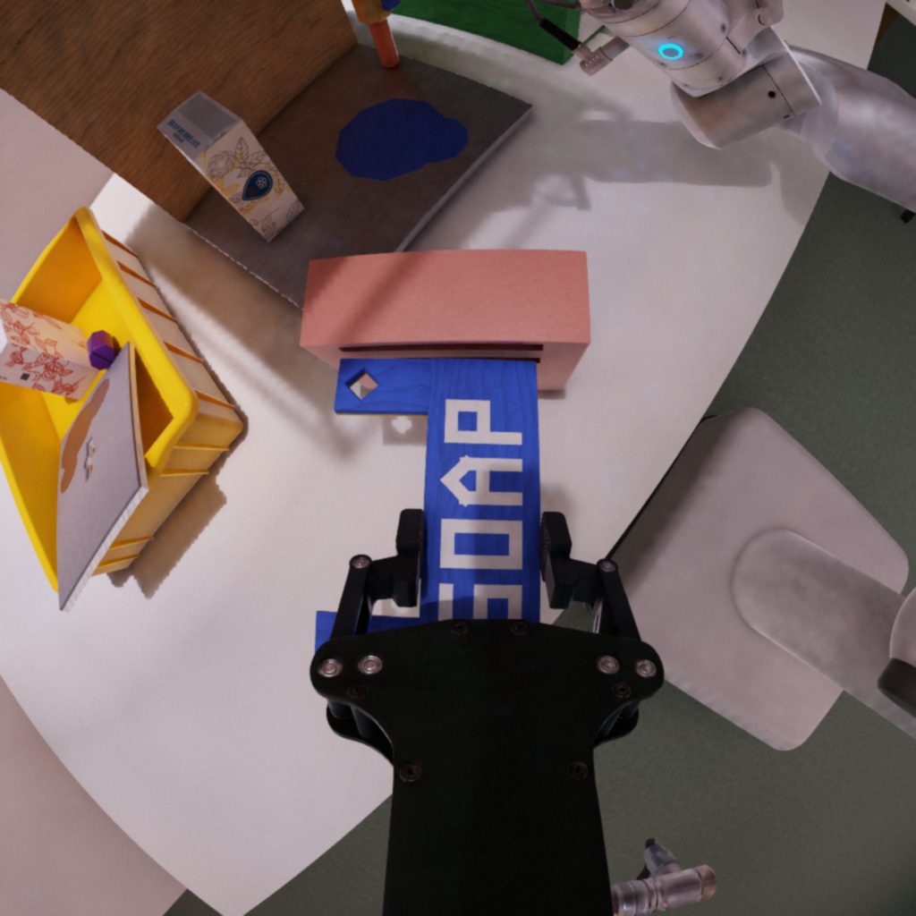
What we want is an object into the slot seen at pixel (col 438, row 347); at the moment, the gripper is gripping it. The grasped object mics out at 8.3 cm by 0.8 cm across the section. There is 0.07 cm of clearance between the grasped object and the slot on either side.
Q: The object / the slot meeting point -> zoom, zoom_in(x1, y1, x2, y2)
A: zoom_in(160, 200, 630, 670)
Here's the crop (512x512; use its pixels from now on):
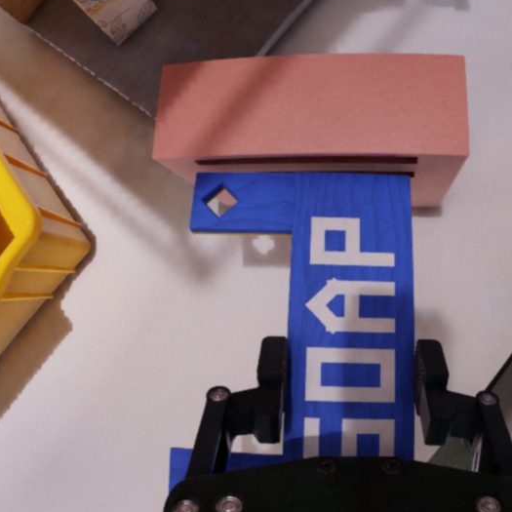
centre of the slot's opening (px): (303, 159)
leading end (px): (302, 176)
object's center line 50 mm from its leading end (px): (296, 301)
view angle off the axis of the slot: 74 deg
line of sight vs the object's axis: 62 deg
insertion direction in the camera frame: [0.03, -1.00, 0.04]
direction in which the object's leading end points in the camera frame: [0.03, -0.96, 0.28]
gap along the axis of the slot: 3.8 mm
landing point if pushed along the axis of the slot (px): (302, 166)
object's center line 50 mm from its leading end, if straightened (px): (298, 305)
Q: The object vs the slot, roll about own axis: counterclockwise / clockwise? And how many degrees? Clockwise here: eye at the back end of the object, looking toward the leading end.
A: clockwise, 6 deg
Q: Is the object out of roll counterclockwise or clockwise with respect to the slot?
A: clockwise
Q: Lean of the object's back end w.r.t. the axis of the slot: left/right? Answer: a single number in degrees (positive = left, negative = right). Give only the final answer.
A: 1
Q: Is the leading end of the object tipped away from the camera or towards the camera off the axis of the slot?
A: away
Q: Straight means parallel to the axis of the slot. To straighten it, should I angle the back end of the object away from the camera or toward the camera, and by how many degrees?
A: Away from the camera, 14 degrees
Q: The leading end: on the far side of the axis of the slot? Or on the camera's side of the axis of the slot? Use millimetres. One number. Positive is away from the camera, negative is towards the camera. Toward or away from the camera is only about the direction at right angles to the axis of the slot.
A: 10.0
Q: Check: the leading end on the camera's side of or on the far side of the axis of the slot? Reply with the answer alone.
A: far side
